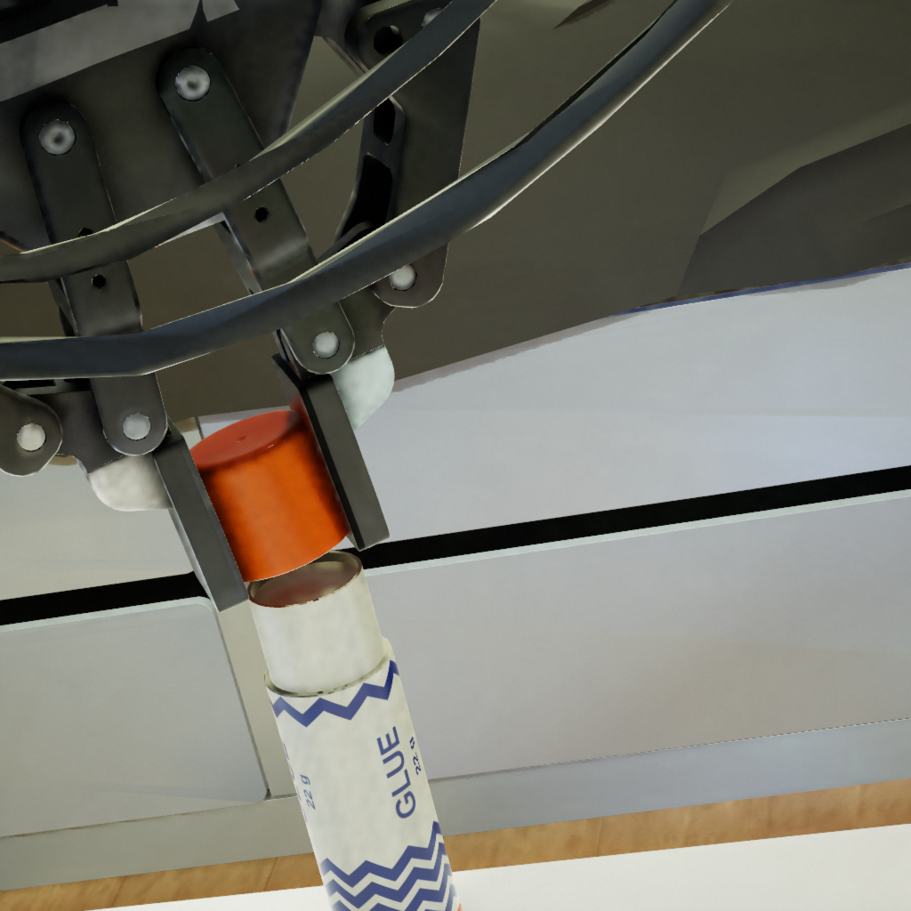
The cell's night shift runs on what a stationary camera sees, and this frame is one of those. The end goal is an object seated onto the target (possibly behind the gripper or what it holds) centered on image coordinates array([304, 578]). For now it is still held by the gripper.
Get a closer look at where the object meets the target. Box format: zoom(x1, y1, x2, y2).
zoom(130, 410, 390, 670)
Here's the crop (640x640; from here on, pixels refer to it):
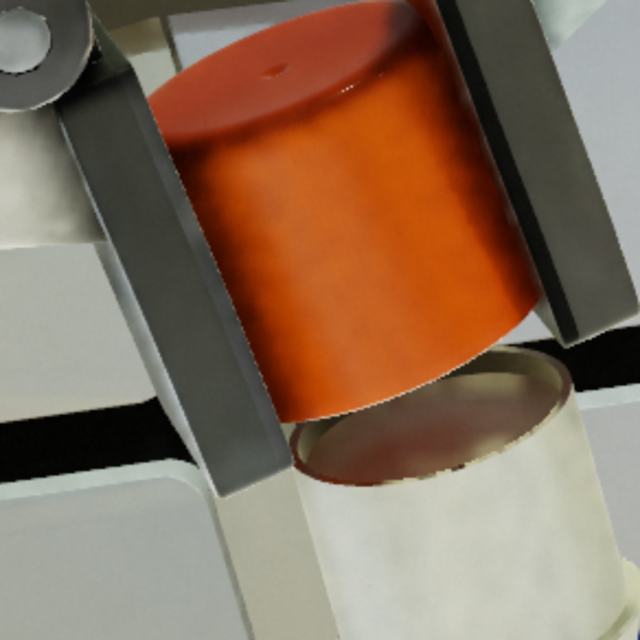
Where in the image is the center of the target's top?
(429, 414)
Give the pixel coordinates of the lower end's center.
(387, 340)
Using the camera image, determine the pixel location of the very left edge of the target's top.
(287, 455)
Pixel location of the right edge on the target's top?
(571, 374)
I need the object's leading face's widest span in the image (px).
338 px
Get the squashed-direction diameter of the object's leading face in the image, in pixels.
109 px
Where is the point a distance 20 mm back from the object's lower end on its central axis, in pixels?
(295, 120)
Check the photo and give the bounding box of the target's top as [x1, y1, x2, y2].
[289, 345, 569, 486]
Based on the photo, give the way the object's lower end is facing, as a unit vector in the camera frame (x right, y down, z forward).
[0.34, 0.88, 0.32]
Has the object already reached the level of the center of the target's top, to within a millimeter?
No
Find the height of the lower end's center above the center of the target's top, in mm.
6.4 mm
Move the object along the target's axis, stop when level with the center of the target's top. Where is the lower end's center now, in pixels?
(407, 410)
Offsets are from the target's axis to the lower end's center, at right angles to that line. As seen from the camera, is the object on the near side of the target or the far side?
far
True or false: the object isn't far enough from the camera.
False
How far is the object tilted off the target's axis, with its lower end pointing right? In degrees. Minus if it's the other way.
7
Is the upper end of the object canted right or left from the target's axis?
Left
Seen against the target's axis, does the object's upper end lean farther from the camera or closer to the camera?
Farther
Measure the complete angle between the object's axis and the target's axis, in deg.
8 deg
